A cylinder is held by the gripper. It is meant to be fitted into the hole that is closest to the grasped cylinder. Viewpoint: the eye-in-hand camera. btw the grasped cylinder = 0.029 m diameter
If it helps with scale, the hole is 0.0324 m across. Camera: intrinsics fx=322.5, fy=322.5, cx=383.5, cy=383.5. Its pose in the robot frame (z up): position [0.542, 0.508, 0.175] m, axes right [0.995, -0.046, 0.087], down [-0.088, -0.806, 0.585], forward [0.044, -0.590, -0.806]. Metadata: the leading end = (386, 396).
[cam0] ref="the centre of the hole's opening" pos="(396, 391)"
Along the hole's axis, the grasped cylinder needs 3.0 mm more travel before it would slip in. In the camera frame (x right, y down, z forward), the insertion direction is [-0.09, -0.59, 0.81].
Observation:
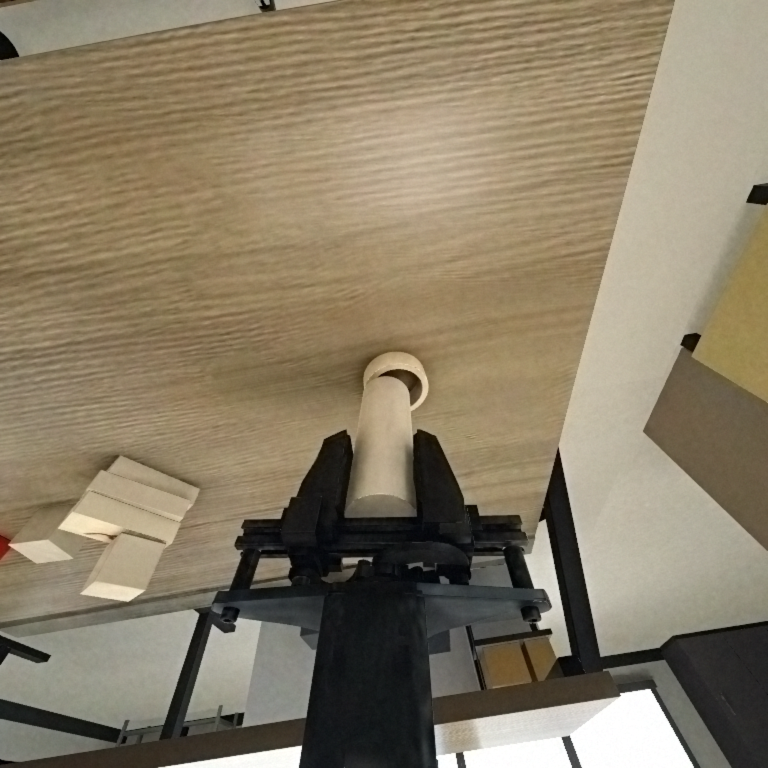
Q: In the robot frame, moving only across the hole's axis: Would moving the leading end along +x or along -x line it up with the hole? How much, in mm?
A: 7.0 mm +x
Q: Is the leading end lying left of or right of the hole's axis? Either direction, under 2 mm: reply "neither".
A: Left
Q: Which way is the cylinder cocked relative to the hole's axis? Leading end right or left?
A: Right
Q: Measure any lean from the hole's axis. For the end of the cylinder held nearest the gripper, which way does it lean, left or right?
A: left
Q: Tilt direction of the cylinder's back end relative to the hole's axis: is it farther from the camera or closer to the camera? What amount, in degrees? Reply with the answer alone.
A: 7° closer
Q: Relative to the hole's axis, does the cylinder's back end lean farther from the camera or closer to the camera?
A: Closer
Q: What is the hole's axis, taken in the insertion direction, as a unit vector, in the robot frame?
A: [0.00, 0.00, -1.00]
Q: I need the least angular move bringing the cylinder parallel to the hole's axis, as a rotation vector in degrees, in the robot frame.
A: [7, 6, 0]
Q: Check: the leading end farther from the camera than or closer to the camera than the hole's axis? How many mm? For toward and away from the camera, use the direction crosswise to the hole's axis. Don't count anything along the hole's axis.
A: 0.5 mm farther
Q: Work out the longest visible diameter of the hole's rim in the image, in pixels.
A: 52
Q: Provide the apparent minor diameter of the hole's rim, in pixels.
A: 41
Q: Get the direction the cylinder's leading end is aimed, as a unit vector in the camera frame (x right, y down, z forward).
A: [0.03, -0.49, 0.87]
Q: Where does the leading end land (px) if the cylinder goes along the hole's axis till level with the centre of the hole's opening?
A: (385, 393)
